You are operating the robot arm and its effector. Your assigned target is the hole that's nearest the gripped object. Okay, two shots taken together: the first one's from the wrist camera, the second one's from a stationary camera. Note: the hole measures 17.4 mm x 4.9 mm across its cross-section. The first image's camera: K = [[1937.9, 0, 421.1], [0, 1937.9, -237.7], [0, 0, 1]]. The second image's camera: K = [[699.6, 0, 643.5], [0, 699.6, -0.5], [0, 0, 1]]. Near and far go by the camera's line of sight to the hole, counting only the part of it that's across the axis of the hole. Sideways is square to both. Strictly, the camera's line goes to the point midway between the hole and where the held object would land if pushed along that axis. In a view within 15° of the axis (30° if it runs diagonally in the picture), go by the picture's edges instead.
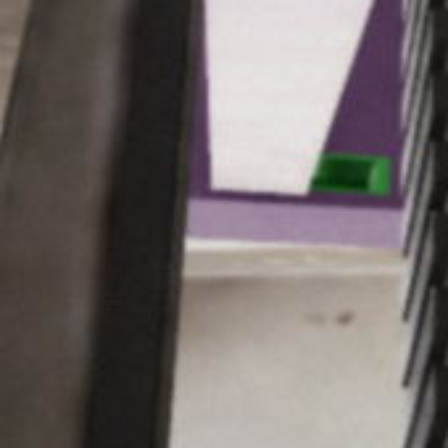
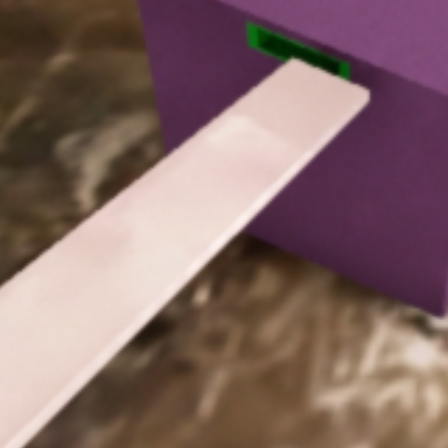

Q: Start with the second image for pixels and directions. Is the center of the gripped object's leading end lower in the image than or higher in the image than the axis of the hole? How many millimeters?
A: 7.1 mm lower

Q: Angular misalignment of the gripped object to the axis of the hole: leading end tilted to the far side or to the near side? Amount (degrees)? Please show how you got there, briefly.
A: If it were straight, the gripped object would be seen about 54° from end-on
It's seen about 52° from end-on
Its back end leans 54 - 52 = 2° to the near side, so its leading end points to the far side
Answer: 2 degrees to the far side

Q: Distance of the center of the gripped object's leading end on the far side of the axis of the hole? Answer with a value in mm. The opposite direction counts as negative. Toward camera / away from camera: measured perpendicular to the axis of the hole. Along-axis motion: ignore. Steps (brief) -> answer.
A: Leading end at [330, 79], hole at [298, 54]
Gap along the axis ≈ 5.2 mm
Pushed straight in, it lands at [348, 63]
Its miss has a component of 28.4 px to the near side
Scale that way ≈ 3.44 px/mm
Offset = 28.4 / 3.44 = 8.3 mm
Answer: -8.3
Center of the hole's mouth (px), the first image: [323, 172]
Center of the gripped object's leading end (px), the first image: [259, 183]
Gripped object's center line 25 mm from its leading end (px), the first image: [262, 161]
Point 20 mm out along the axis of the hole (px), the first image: [330, 149]
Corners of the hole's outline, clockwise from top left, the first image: [271, 154], [376, 160], [375, 190], [269, 184]
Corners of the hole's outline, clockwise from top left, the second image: [256, 28], [340, 62], [339, 81], [258, 47]
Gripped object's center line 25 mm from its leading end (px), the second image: [223, 174]
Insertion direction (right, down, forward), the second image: [0.27, -0.50, 0.82]
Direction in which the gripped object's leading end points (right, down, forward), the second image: [0.25, -0.46, 0.85]
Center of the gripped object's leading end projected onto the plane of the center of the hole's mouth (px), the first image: [258, 188]
